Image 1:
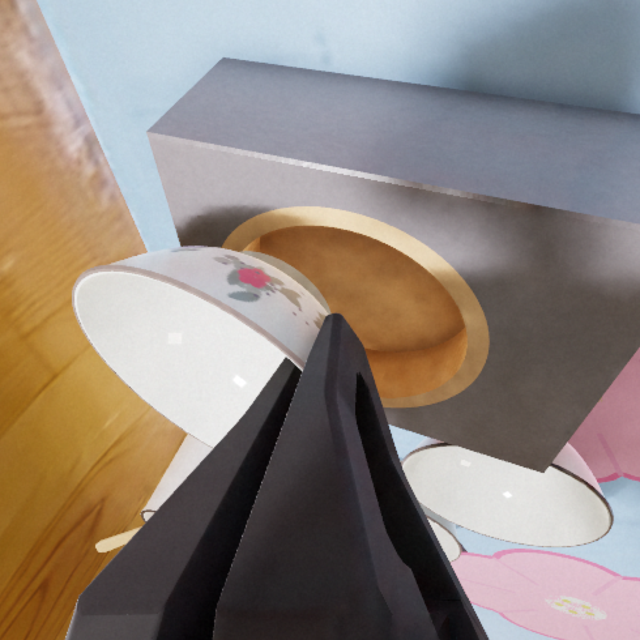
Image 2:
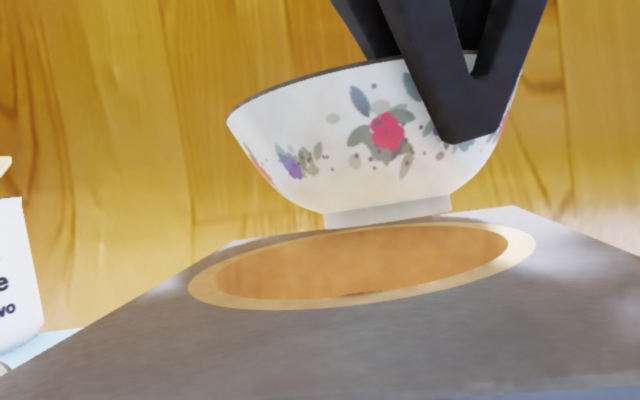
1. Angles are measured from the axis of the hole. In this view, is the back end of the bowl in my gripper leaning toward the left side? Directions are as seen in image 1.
Yes

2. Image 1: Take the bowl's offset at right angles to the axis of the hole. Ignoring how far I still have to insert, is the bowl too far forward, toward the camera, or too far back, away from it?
It's too far forward.

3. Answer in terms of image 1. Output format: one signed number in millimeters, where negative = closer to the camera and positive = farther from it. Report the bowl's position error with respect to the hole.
-2.3

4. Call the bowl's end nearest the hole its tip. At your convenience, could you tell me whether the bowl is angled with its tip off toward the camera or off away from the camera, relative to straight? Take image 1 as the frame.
Toward

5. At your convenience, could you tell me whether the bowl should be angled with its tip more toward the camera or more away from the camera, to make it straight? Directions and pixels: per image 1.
Away

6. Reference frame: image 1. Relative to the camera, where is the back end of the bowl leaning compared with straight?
Away from the camera

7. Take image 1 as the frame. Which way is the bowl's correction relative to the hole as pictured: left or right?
Right
